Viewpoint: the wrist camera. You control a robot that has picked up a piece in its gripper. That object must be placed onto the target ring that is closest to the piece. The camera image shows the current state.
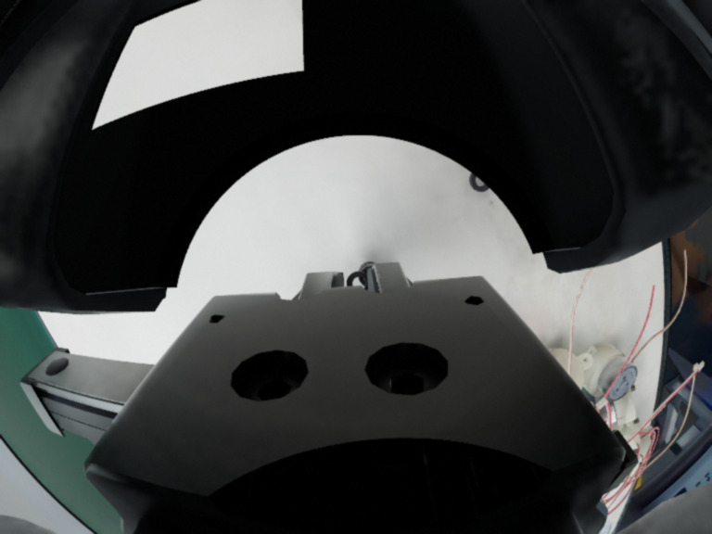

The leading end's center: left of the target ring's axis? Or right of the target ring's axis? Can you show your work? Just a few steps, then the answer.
Leading end at (359, 283), target ring at (371, 277)
Gap along the axis ≈ 3.2 mm
Pushed straight on, it lands at (359, 280)
Its miss has a component of 12.7 px left
Scale that way ≈ 2.58 px/mm
Offset = 12.7 / 2.58 = 4.9 mm
So: Left
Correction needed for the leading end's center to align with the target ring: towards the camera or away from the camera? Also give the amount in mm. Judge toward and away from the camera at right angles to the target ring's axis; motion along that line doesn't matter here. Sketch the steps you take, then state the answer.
Leading end at (359, 283), target ring at (371, 277)
Gap along the axis ≈ 3.2 mm
Pushed straight on, it lands at (359, 280)
Its miss has a component of 2.0 px away from the camera
Scale that way ≈ 2.44 px/mm
Offset = 2.0 / 2.44 = 0.8 mm
So: 0.8 mm towards
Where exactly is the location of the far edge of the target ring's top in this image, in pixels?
(372, 289)
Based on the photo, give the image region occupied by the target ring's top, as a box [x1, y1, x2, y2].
[359, 265, 383, 289]
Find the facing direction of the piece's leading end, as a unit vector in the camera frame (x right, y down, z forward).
[0.03, 0.00, 1.00]
